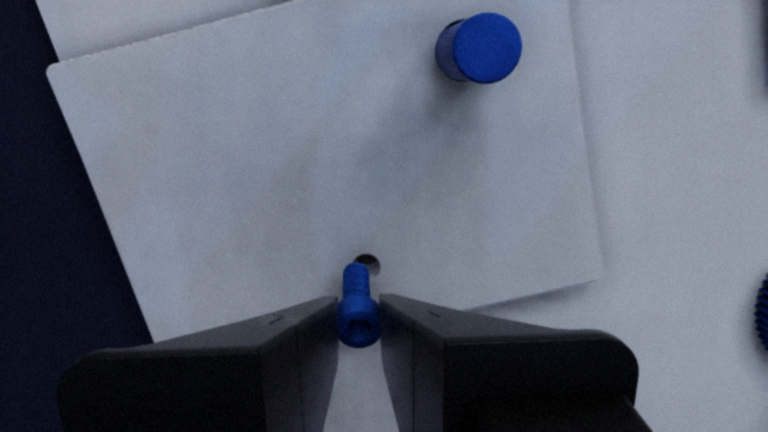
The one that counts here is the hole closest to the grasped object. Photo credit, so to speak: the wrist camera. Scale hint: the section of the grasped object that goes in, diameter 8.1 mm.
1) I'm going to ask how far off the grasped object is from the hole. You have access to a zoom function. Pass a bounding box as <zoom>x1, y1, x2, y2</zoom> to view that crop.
<zoom>300, 210, 430, 340</zoom>
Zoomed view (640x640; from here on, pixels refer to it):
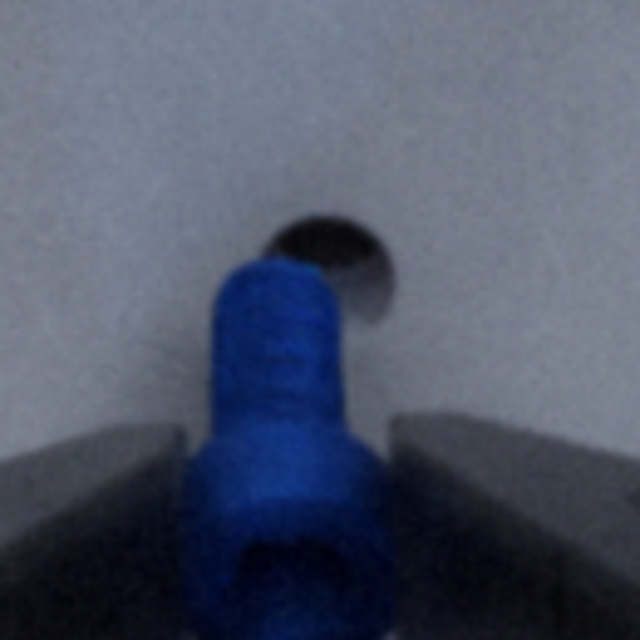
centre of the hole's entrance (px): (324, 283)
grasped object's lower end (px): (276, 310)
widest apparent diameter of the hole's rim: 137 px
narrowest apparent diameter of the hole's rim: 128 px
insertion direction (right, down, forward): [-0.01, -0.28, 0.96]
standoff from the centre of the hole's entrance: 8.4 mm
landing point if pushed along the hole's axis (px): (281, 261)

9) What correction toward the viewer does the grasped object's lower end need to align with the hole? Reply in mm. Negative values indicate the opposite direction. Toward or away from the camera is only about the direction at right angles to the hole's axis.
-1.3

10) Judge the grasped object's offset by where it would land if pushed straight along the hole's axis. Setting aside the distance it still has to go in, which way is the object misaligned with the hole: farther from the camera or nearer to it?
Nearer

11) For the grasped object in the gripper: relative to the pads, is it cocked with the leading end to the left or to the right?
left

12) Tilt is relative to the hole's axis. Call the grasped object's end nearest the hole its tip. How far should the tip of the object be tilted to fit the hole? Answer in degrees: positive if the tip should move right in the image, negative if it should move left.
+4°

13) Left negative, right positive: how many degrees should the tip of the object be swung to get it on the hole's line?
4°

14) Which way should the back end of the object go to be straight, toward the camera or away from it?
Toward the camera, by 10°.

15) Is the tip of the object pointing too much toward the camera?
Yes
